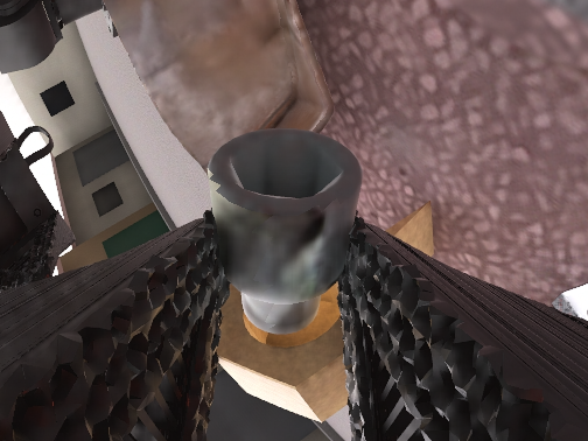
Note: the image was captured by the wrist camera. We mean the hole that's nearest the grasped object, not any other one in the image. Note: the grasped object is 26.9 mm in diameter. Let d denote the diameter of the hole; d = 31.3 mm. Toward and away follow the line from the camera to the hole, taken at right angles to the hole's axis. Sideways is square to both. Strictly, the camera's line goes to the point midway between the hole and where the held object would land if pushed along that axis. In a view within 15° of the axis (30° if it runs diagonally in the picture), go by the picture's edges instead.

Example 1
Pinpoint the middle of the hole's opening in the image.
(292, 302)

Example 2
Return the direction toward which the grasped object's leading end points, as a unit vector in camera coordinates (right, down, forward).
[-0.05, 0.85, 0.53]

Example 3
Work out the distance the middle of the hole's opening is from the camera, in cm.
10.3 cm

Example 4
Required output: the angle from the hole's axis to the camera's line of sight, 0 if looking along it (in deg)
42.5

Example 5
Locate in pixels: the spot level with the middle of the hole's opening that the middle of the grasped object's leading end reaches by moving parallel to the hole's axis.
(293, 326)

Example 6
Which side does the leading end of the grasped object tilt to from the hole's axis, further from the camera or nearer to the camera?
further

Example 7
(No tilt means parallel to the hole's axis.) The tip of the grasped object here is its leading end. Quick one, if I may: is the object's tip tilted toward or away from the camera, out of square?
Away

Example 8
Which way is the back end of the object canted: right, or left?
It's canted right.

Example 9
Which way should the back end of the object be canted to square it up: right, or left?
It should be canted left.

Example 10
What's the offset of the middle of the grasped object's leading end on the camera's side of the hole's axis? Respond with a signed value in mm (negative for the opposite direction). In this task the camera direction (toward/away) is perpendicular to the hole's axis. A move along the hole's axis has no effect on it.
8.5

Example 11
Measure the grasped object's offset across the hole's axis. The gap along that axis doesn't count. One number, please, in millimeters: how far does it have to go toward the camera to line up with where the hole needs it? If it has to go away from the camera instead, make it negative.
-8.5 mm
